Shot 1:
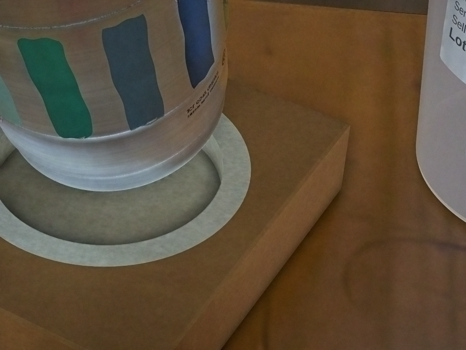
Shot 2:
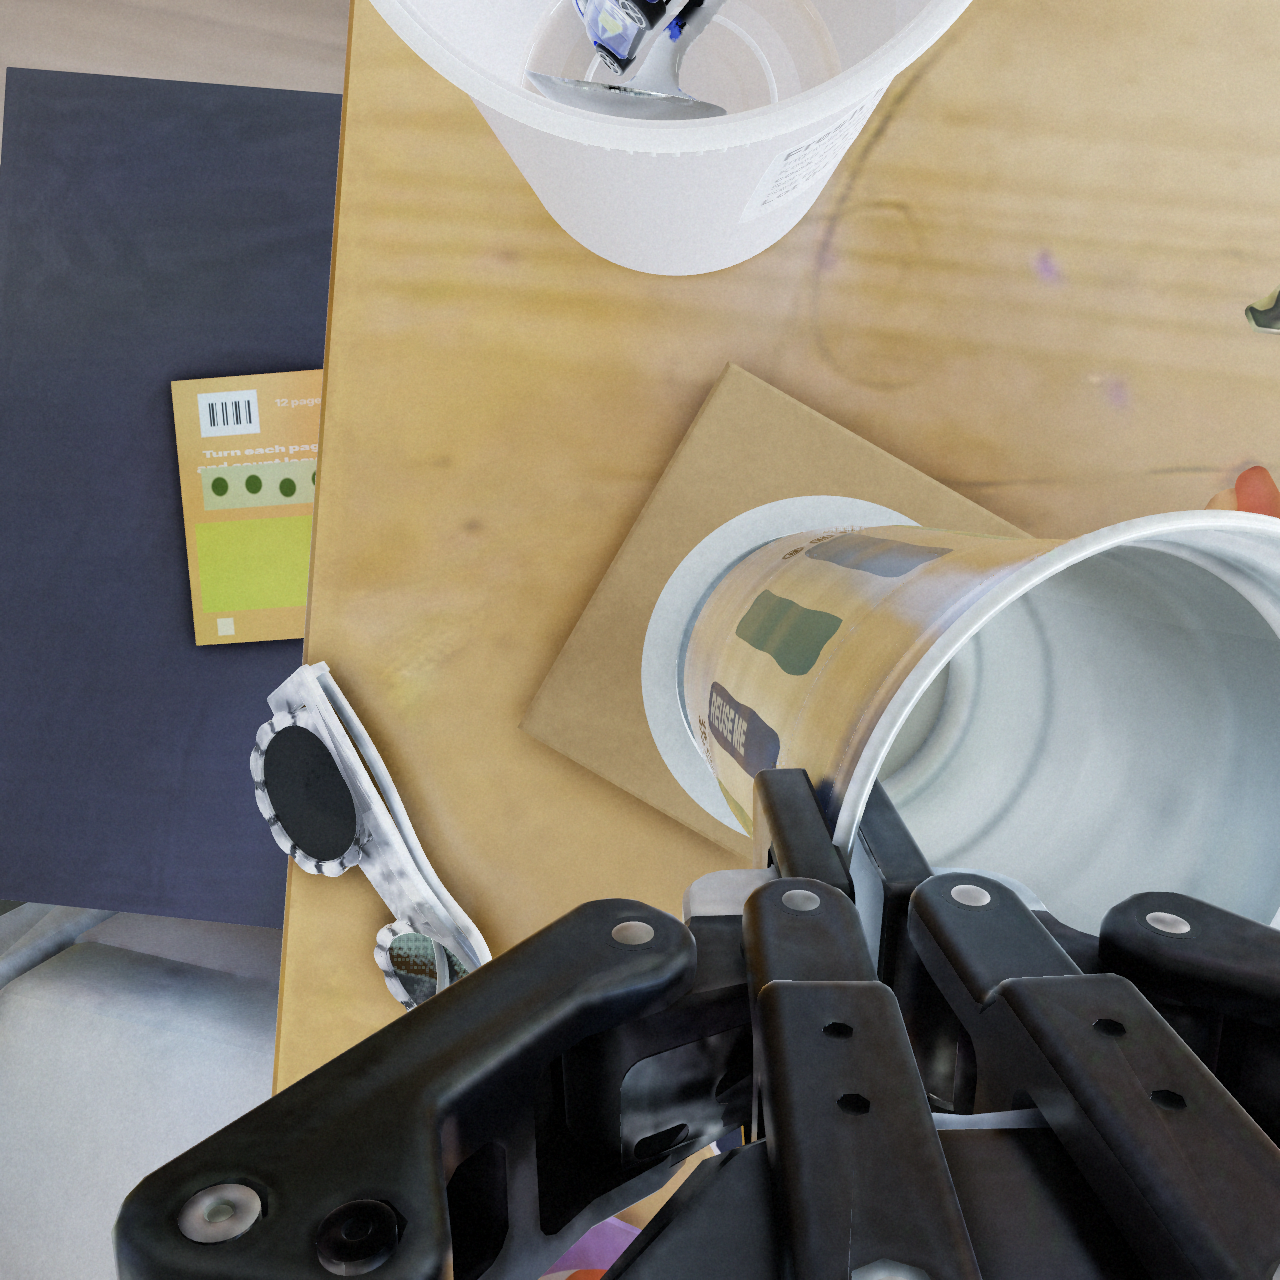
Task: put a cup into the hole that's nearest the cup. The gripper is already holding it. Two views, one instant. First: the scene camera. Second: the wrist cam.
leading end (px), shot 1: (116, 100)
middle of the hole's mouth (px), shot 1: (108, 163)
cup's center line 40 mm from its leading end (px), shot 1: (91, 14)
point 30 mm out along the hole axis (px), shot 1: (106, 86)
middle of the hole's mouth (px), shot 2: (819, 674)
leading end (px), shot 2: (820, 670)
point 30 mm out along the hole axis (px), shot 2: (834, 685)
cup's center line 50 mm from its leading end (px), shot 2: (919, 730)
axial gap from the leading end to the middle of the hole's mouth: 23.1 mm
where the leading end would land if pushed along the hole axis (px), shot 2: (809, 663)
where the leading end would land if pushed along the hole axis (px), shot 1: (117, 158)
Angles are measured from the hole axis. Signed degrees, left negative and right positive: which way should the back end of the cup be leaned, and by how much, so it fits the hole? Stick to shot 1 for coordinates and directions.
+9.6°
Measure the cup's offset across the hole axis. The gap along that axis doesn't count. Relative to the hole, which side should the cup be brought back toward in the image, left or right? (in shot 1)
Left
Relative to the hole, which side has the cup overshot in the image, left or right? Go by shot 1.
Right
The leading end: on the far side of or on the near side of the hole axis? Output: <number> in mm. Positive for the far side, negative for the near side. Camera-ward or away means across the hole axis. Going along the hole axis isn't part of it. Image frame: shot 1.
2.3
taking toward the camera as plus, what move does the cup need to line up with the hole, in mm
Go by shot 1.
+2.3 mm
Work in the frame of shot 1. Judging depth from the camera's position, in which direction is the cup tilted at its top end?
Toward the camera's position
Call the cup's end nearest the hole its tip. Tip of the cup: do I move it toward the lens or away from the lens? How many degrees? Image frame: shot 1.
Toward the lens, 15.1°
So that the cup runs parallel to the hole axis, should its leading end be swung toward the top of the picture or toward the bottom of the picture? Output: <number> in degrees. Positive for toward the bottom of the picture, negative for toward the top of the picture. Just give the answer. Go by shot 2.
8.8
